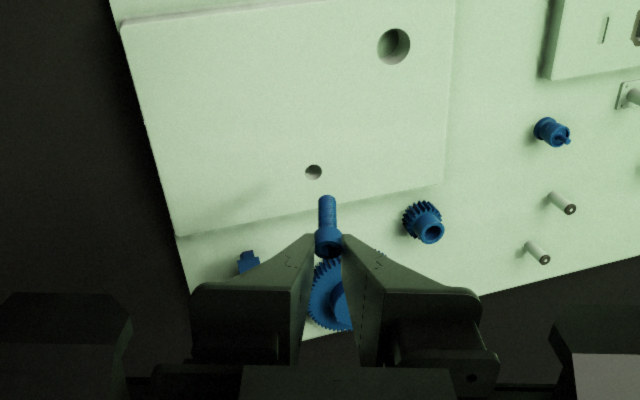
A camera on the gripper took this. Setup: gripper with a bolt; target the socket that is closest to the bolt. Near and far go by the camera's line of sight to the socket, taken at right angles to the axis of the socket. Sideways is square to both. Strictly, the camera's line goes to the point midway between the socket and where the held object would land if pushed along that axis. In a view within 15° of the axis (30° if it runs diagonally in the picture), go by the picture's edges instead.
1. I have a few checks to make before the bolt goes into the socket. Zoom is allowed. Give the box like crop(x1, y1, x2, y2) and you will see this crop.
crop(250, 130, 370, 250)
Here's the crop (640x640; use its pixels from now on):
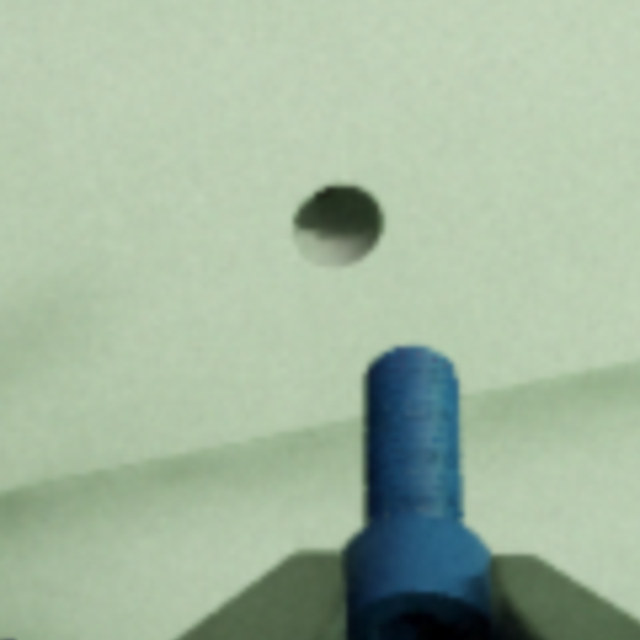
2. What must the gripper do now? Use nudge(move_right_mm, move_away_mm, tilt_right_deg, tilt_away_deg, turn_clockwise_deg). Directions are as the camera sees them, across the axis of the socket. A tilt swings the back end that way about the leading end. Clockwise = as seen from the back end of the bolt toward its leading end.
nudge(0.7, 3.2, 19, -9, 0)
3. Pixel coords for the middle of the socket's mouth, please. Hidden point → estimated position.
[337, 228]
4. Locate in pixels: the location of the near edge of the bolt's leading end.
[391, 348]
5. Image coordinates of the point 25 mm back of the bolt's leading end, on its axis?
[417, 606]
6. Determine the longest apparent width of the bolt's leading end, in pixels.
96 px
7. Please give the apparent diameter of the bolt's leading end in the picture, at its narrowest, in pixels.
66 px
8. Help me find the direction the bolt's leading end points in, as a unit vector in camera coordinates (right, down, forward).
[-0.01, -0.72, 0.69]
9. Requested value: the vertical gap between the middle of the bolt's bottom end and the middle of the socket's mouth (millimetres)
33.5 mm
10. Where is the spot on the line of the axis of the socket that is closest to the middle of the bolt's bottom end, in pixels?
[433, 401]
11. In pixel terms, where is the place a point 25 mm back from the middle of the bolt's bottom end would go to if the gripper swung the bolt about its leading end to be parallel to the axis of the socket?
[498, 537]
